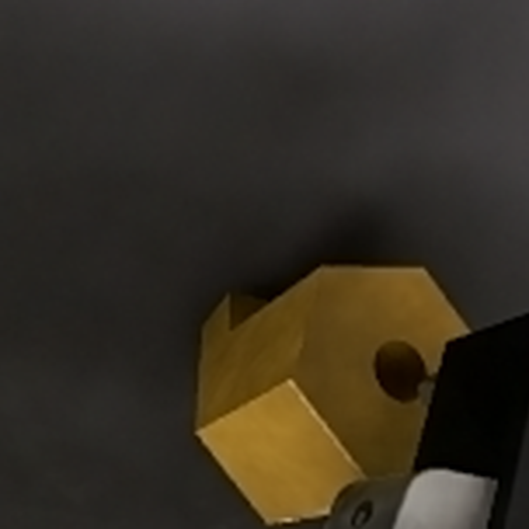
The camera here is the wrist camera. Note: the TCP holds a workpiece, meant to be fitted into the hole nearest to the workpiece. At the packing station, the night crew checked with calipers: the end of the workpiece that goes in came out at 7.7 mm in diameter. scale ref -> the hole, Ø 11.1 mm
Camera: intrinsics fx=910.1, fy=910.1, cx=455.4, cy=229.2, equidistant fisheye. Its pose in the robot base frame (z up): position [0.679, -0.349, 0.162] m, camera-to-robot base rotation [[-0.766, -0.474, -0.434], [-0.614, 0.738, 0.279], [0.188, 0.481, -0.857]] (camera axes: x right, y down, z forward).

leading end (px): [430, 395]
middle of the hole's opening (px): [401, 371]
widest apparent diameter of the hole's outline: 66 px
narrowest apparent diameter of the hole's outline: 50 px
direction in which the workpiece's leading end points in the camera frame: [-0.62, 0.32, 0.72]
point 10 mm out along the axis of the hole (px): [438, 352]
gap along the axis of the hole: 0.0074 m
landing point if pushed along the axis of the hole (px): [403, 407]

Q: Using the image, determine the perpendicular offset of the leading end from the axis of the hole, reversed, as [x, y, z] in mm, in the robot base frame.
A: [1.7, -3.0, -5.3]

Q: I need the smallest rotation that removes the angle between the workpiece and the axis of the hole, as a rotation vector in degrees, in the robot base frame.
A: [6, 0, 0]

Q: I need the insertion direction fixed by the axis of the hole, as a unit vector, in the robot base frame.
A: [0.00, 0.87, -0.50]

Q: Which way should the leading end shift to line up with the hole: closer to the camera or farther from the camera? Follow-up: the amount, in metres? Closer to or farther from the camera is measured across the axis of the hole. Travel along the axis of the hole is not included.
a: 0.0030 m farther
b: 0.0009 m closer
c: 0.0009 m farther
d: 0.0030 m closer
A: a

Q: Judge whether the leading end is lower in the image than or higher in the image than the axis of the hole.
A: lower
